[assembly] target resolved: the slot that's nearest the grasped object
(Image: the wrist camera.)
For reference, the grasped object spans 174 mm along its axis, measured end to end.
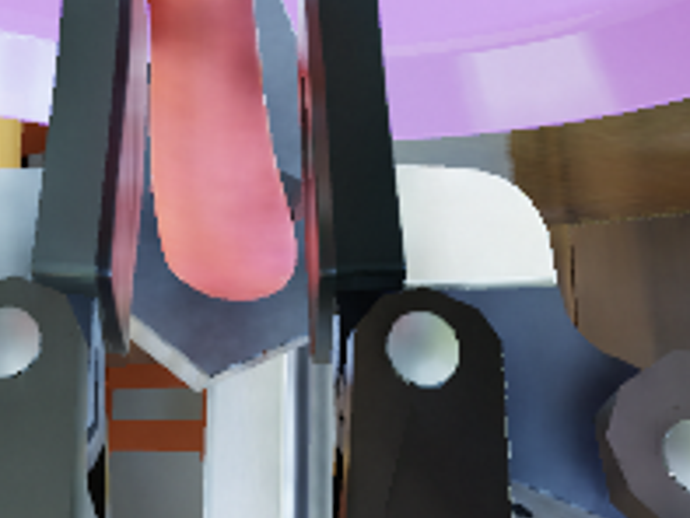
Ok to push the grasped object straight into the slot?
Not yet. Tilt the grasped object's tail end 5° right and 14° down in the image, pivoting on its leading end. Move the grasped object 15.6 mm up in the image. Then slide it straight in.
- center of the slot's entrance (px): (229, 191)
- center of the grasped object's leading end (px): (231, 293)
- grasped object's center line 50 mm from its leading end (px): (225, 136)
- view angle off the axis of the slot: 12°
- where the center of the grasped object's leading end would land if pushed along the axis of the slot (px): (231, 294)
